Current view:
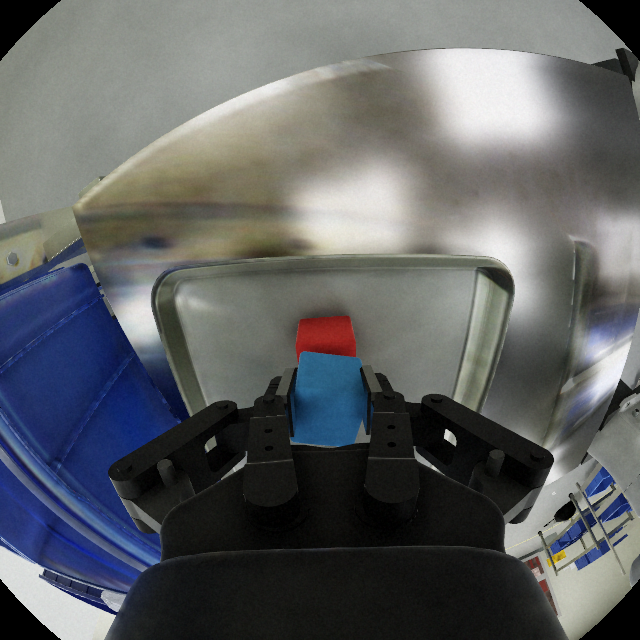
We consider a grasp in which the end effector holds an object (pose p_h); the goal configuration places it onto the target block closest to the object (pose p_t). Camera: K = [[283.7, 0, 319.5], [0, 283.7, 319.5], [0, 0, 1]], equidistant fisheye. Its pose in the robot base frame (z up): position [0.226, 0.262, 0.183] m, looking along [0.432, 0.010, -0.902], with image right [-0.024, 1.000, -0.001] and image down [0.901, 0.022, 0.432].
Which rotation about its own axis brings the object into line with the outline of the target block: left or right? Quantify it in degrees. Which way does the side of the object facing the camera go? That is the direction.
12° left

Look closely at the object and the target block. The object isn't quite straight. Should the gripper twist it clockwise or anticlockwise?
anticlockwise

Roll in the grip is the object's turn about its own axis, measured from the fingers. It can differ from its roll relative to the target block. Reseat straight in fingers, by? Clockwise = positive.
-10°

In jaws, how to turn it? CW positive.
-10°

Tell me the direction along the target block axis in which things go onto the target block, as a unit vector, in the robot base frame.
[0.00, 0.00, -1.00]

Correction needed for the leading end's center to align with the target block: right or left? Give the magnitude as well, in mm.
1 mm right

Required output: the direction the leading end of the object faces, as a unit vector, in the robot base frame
[0.02, 0.01, -1.00]

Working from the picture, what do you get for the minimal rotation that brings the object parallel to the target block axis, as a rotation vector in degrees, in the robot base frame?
[0, 1, 0]

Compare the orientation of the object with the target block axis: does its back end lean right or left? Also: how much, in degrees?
0°

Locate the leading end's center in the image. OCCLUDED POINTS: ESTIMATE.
[326, 380]

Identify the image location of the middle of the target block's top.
[327, 370]

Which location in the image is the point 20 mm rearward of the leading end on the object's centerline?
[326, 402]

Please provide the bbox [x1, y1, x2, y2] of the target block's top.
[295, 340, 356, 395]

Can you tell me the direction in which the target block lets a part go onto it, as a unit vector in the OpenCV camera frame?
[0.00, -0.43, 0.90]

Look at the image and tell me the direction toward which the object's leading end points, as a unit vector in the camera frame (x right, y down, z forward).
[0.01, -0.41, 0.91]

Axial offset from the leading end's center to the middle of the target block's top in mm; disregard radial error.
10 mm

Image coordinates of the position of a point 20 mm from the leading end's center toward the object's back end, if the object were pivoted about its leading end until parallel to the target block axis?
[327, 403]

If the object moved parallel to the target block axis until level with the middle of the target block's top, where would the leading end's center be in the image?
[326, 370]
